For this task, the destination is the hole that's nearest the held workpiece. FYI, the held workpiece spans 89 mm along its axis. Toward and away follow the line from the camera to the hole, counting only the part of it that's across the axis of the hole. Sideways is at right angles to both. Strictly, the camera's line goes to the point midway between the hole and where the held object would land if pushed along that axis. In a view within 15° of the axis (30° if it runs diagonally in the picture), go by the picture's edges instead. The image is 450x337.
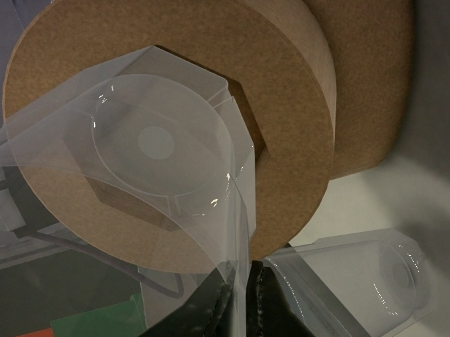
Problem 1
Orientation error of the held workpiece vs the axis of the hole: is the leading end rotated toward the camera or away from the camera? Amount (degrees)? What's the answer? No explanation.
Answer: 1 deg away
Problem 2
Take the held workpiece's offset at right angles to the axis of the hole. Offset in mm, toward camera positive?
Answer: 4 mm
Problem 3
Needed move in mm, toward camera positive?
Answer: -4 mm
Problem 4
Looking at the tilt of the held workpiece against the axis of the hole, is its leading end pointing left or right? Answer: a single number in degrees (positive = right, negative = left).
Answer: -1
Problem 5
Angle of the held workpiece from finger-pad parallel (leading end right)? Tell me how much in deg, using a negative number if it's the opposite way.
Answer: 4
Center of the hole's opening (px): [164, 147]
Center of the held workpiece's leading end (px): [158, 138]
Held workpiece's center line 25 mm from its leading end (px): [139, 175]
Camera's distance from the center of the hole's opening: 21.8 cm
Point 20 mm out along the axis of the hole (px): [149, 177]
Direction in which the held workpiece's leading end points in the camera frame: [0.11, -0.53, 0.84]
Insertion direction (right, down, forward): [0.13, -0.55, 0.83]
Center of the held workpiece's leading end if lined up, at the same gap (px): [162, 150]
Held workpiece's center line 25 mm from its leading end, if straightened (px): [138, 176]
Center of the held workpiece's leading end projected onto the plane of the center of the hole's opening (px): [160, 134]
